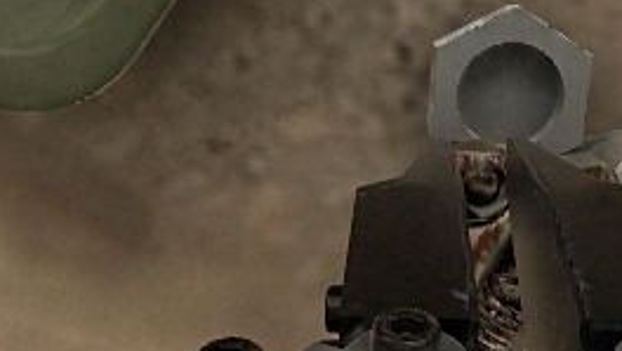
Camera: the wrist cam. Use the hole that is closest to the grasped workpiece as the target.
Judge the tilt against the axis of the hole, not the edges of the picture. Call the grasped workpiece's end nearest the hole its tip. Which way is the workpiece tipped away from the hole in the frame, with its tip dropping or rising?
dropping
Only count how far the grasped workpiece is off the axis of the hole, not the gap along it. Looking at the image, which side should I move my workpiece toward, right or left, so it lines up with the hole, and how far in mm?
Right, 8.0 mm
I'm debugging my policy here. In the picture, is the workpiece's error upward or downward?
Downward
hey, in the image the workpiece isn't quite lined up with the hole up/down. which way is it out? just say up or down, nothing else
down
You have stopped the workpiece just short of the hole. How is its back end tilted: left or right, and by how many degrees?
Right, 4°
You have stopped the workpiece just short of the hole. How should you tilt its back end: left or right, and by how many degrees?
Left, 4°
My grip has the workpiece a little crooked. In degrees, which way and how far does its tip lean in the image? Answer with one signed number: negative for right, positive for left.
4°
